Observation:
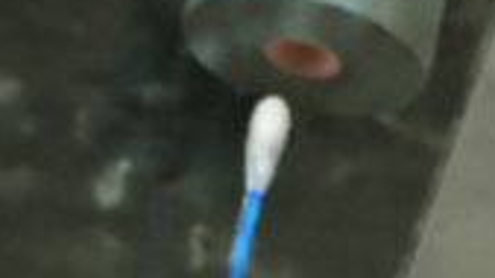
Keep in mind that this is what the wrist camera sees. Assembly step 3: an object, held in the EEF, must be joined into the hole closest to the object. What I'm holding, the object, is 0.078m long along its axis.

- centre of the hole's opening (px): [302, 58]
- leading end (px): [275, 100]
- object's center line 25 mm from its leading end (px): [242, 245]
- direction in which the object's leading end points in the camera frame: [0.18, -0.84, 0.50]
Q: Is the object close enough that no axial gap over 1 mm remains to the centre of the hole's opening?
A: no
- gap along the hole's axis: 5.9 mm
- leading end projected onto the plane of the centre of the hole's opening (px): [284, 66]
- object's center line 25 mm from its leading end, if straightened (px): [234, 252]
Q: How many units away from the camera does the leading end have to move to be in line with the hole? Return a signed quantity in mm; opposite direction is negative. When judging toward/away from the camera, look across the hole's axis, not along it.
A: -4.4
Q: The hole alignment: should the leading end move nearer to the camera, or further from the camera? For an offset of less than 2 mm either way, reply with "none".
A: nearer
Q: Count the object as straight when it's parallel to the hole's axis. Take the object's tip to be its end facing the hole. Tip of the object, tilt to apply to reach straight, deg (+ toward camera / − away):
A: 9°
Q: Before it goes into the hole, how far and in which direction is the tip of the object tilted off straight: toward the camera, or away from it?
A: 9° away from the camera
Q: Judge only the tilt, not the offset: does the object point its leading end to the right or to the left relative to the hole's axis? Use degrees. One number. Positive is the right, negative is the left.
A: -2
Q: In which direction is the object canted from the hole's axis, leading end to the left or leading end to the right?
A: left
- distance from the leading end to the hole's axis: 5.0 mm
